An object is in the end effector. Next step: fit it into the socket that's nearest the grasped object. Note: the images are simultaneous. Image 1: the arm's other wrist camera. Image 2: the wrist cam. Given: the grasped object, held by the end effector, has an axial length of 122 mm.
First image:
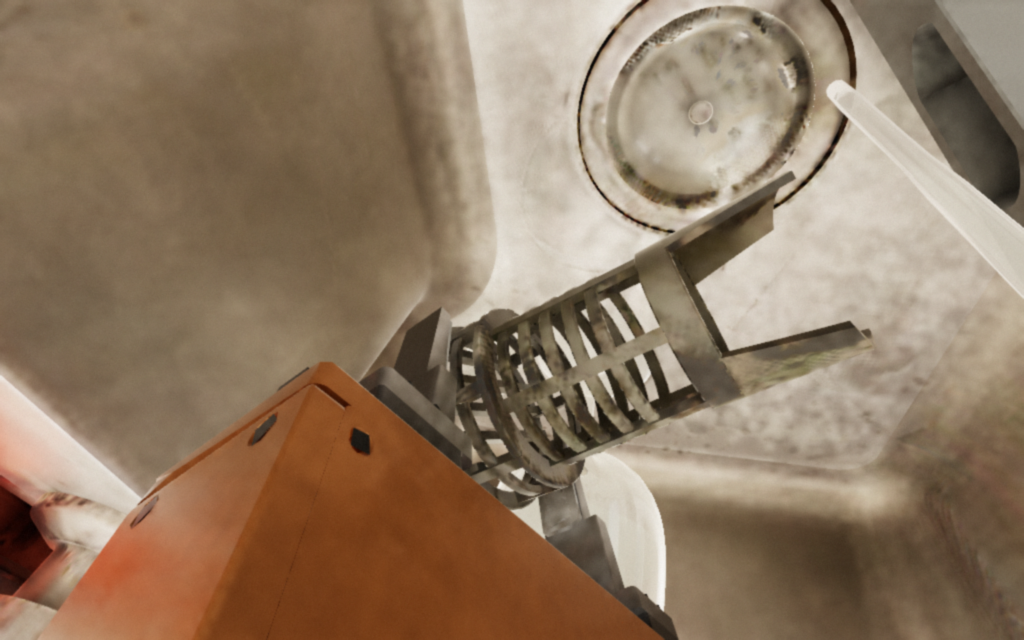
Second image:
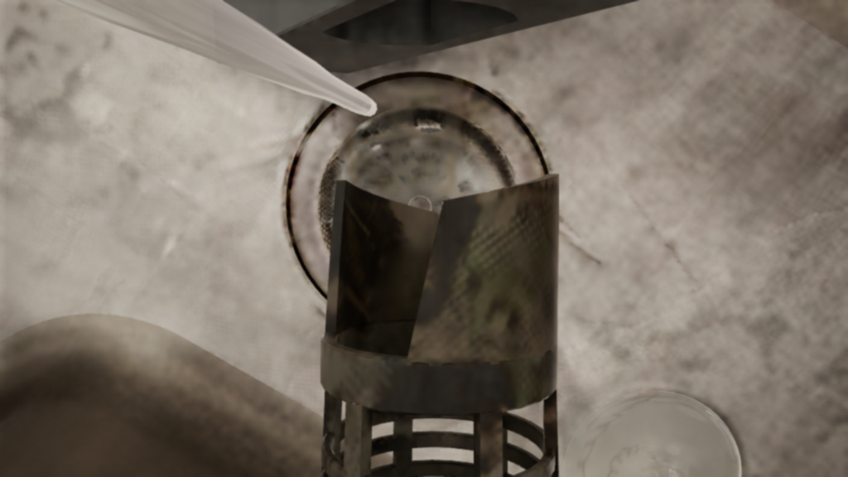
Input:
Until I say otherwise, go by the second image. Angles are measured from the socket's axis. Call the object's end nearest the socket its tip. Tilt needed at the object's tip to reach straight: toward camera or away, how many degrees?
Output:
Toward, 9°

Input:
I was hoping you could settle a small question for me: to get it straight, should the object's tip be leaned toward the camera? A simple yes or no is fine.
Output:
Yes

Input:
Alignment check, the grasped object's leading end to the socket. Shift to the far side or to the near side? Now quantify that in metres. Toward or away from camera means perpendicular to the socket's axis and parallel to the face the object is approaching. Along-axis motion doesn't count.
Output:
Far side, 0.0286 m

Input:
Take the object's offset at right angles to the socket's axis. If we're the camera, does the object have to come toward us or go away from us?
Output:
away from us

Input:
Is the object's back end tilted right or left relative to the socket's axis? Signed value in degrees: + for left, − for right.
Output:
+1
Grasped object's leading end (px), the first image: (833, 255)
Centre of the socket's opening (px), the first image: (959, 119)
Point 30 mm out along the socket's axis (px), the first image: (831, 177)
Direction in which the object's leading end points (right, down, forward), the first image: [0.81, -0.44, -0.40]
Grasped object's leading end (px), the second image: (439, 177)
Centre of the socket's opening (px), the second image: (416, 26)
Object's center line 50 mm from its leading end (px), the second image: (438, 398)
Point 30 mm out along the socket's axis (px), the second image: (418, 141)
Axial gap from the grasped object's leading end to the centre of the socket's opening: 0.0385 m

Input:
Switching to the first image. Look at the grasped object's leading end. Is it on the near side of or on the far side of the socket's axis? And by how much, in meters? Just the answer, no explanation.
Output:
Near side, 0.0204 m

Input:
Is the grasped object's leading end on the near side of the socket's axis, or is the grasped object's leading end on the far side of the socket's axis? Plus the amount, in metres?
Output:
Near side, 0.0204 m
